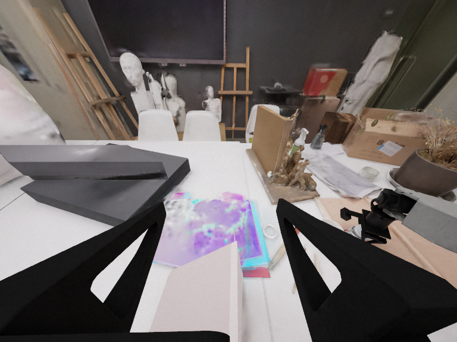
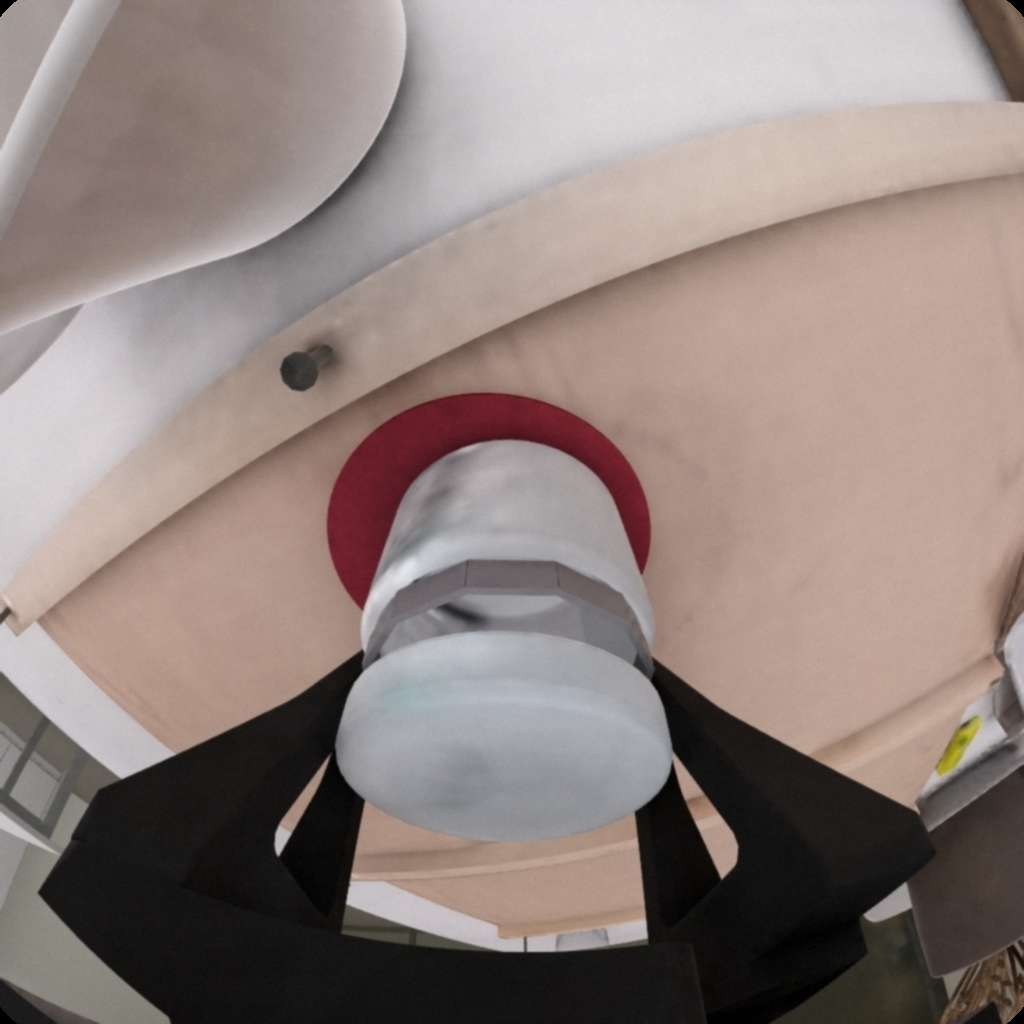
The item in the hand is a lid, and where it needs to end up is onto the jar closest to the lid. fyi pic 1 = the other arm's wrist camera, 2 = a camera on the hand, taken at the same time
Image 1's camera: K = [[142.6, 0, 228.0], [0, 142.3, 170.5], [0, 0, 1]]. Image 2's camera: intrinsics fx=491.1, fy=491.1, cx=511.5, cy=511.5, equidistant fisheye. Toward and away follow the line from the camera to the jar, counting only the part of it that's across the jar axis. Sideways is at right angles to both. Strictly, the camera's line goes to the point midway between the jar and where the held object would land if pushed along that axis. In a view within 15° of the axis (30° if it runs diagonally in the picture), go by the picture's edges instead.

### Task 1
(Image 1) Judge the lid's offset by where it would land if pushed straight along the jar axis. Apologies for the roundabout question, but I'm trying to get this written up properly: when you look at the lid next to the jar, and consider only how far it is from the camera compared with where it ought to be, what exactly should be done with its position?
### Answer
Move it closer to the camera
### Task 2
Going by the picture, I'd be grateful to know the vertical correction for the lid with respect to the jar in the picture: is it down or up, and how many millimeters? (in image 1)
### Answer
Up, 7.0 mm
